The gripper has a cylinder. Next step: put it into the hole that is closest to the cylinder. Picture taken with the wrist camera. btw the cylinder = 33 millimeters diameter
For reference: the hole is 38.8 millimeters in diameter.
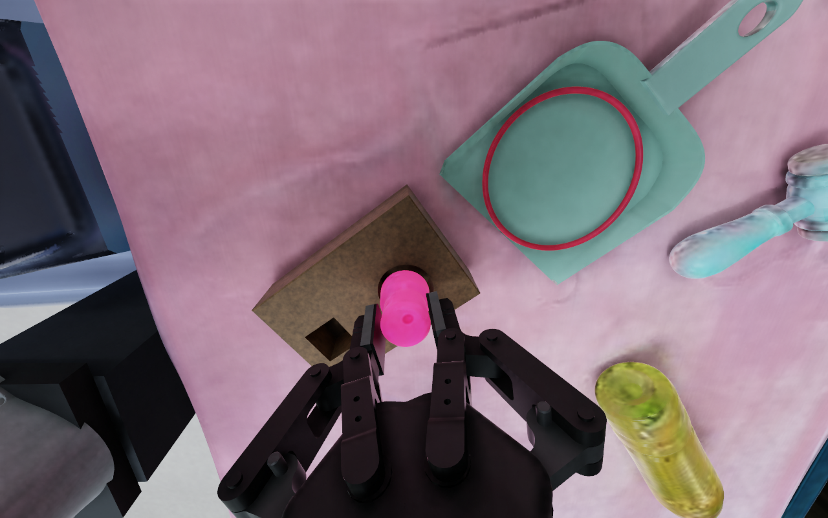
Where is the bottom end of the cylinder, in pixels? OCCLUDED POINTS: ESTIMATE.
(405, 291)
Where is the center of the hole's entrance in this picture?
(405, 290)
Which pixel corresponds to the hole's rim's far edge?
(406, 314)
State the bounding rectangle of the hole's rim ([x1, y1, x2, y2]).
[377, 264, 433, 314]
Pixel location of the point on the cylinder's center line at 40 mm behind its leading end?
(405, 321)
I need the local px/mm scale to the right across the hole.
1.4
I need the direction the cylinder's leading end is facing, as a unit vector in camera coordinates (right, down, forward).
[-0.03, -0.33, 0.94]
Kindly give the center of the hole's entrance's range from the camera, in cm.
22.8 cm
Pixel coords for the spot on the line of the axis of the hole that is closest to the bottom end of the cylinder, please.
(405, 291)
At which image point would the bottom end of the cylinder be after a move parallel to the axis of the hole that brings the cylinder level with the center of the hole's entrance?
(405, 290)
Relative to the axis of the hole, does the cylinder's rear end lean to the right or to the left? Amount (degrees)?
Left, 1°
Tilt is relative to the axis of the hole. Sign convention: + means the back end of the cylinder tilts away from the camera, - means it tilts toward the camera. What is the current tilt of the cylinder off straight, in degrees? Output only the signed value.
-3
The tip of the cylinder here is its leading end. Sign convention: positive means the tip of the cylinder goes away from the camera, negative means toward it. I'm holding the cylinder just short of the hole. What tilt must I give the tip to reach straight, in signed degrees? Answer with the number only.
-3
